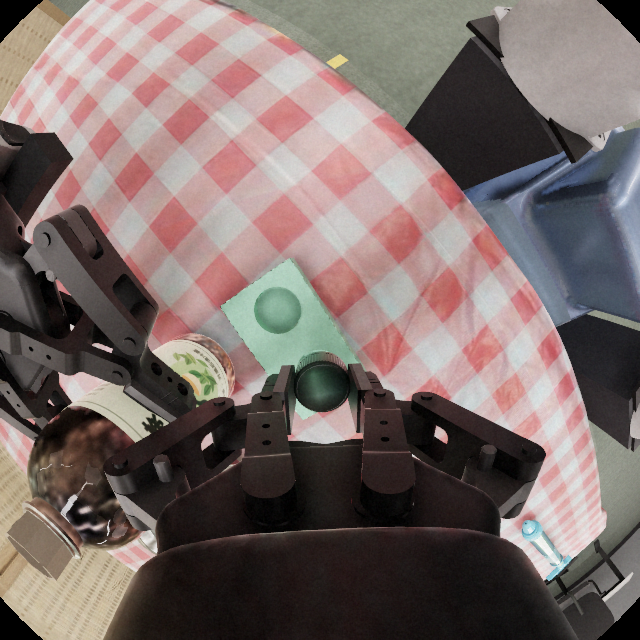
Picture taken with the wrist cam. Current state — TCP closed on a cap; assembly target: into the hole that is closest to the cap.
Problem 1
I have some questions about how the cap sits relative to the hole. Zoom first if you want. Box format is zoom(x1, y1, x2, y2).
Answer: zoom(250, 300, 380, 430)
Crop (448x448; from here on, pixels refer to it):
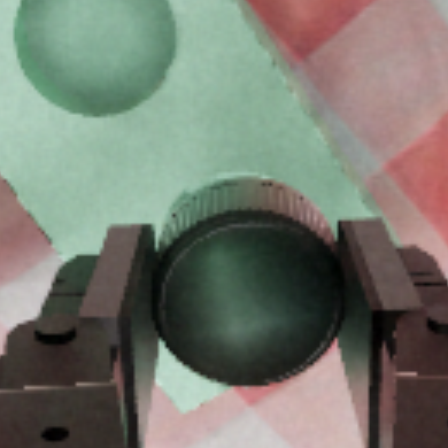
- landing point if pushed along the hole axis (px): (245, 200)
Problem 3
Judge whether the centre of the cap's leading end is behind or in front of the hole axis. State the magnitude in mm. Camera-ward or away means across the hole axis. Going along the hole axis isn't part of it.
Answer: 9.4 mm in front
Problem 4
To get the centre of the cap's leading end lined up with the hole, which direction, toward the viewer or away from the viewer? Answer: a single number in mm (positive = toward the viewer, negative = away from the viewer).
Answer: -9.4
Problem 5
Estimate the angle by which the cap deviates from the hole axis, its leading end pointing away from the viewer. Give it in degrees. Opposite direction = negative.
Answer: 1
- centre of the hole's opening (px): (238, 245)
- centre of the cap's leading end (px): (247, 262)
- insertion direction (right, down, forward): [0.00, -0.22, 0.98]
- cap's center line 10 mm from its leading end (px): (248, 286)
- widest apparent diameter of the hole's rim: 157 px
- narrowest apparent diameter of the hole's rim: 144 px
